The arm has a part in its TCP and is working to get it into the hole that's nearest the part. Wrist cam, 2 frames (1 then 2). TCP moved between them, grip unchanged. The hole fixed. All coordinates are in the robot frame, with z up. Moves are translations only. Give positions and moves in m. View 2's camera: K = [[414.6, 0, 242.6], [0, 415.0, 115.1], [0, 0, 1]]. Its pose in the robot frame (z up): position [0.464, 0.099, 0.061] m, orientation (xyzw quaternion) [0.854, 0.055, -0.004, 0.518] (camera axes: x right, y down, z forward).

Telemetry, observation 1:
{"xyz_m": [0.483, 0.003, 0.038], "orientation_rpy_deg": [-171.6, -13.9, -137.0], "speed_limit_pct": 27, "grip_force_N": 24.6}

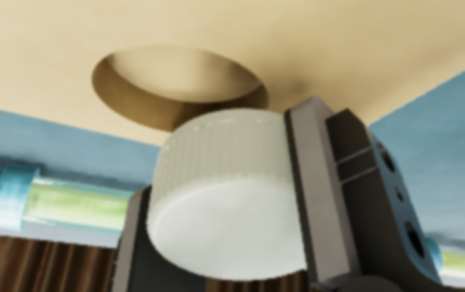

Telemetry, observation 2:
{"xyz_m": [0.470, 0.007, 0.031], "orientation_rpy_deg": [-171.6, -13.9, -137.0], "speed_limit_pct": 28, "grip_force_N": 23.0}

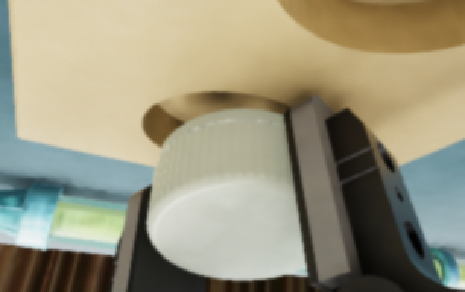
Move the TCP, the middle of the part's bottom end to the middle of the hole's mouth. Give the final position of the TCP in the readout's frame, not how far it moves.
[0.466, 0.007, 0.022]
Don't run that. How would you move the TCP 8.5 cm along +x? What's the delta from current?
[0.085, 0.000, 0.000]
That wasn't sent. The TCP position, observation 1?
[0.483, 0.003, 0.038]
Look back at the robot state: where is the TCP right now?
[0.470, 0.007, 0.031]
